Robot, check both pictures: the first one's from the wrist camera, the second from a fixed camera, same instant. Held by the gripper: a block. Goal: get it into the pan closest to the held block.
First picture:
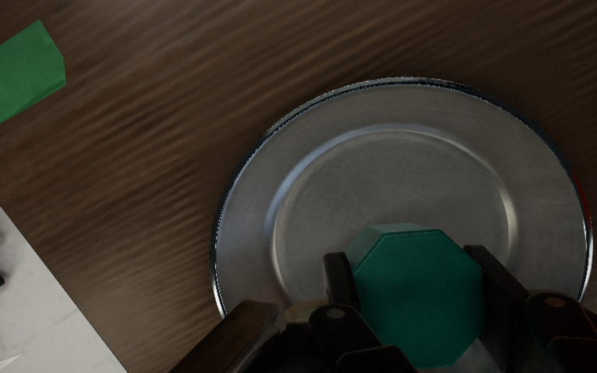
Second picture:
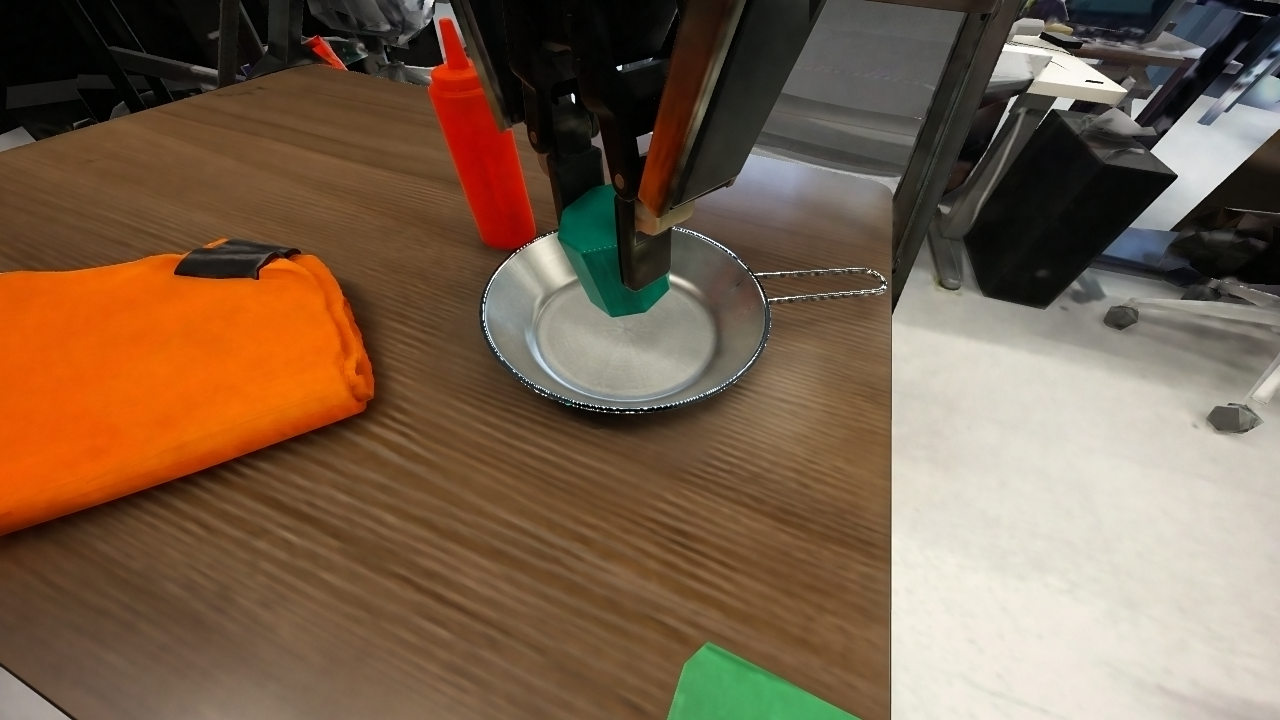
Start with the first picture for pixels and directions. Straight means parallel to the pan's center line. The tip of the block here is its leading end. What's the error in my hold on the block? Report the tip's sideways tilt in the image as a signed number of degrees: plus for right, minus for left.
-8.1°
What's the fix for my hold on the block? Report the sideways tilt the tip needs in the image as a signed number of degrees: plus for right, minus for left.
8.1°
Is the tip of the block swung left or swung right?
It's swung left.
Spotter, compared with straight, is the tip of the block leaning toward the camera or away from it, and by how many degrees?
Away from the camera, 17.1°
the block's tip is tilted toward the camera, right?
no
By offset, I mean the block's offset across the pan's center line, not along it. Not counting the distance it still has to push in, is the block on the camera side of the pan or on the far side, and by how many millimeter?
On the camera side, 1.1 mm.
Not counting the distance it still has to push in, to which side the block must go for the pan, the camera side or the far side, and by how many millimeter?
To the far side, 1.1 mm.
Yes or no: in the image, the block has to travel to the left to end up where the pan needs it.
No
